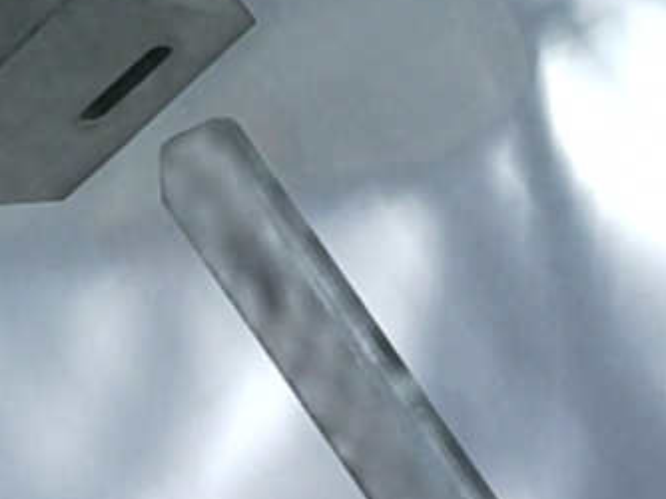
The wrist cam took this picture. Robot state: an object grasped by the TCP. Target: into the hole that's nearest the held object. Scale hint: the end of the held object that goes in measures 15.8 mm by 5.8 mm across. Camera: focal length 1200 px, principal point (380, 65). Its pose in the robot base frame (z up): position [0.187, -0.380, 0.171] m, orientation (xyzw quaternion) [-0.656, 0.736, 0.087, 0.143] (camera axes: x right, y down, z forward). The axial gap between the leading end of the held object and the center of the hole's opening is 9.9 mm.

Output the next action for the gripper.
Roll the object 6 degrees clockwise, as seen from its back end. Move the object 0.2 cm left and 0.2 cm towards the camera. Then push it straight in.
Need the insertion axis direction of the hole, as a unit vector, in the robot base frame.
[0.84, 0.54, 0.00]
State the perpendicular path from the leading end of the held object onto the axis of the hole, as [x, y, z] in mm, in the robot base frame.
[-0.6, 0.9, 2.3]
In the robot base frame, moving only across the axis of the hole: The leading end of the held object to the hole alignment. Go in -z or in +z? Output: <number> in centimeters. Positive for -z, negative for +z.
-0.2
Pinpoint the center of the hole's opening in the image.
(126, 83)
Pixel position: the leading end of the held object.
(177, 133)
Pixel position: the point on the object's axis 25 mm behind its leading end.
(277, 276)
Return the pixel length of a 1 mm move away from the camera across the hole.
2.5
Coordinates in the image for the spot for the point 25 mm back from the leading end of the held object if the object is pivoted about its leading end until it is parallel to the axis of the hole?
(278, 275)
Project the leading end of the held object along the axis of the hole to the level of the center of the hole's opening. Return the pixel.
(139, 79)
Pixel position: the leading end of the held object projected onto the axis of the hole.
(164, 137)
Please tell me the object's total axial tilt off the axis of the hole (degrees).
2
